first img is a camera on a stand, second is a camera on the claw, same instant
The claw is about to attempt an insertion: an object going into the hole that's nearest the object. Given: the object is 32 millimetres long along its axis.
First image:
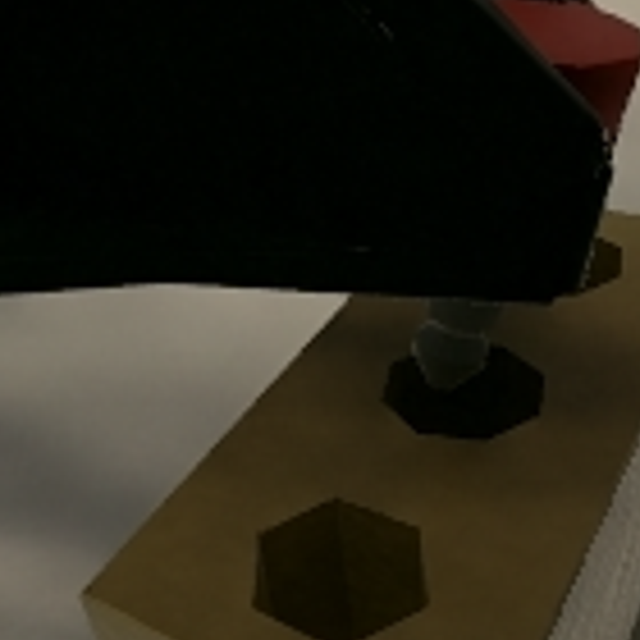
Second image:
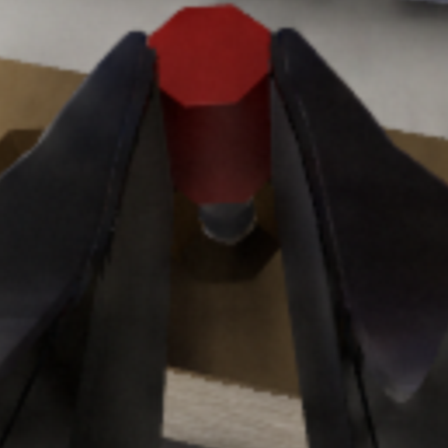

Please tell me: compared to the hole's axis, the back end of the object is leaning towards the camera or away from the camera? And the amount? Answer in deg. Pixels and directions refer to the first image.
2° towards
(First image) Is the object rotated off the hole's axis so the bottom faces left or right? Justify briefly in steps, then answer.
Bottom at (440, 383)
30 mm back along its center line: (539, 48)
If it were straight, that would be at (429, 43)
The difference has a component of 110.4 px right
At about 15.88 px/mm, that's 110.4 / 15.88 = 7.0 mm
Its back end leans asin(7.0 / 30) = 13° that way, so its bottom points left
Final answer: Left
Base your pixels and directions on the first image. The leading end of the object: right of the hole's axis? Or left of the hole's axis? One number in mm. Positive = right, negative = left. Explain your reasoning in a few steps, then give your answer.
Bottom at (440, 383), hole at (461, 387)
Gap along the axis ≈ 0.8 mm
Pushed straight in, it lands at (440, 390)
Its miss has a component of 21.5 px left
Scale that way ≈ 11.93 px/mm
Offset = 21.5 / 11.93 = 1.8 mm
Final answer: -1.8
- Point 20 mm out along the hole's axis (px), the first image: (459, 181)
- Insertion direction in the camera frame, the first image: [0.20, 0.81, 0.56]
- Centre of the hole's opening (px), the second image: (224, 222)
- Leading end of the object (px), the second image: (230, 235)
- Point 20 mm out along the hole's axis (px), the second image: (212, 154)
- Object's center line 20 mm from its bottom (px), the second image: (217, 125)
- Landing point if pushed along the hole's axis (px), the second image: (230, 237)
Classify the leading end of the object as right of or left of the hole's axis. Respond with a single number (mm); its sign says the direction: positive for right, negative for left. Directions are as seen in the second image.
0.4
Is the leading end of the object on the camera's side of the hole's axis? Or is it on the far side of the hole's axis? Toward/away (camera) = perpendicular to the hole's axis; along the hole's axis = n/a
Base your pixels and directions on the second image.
Camera's side
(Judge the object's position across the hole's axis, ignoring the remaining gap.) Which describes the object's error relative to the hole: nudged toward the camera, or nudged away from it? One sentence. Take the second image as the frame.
It's nudged toward the camera.
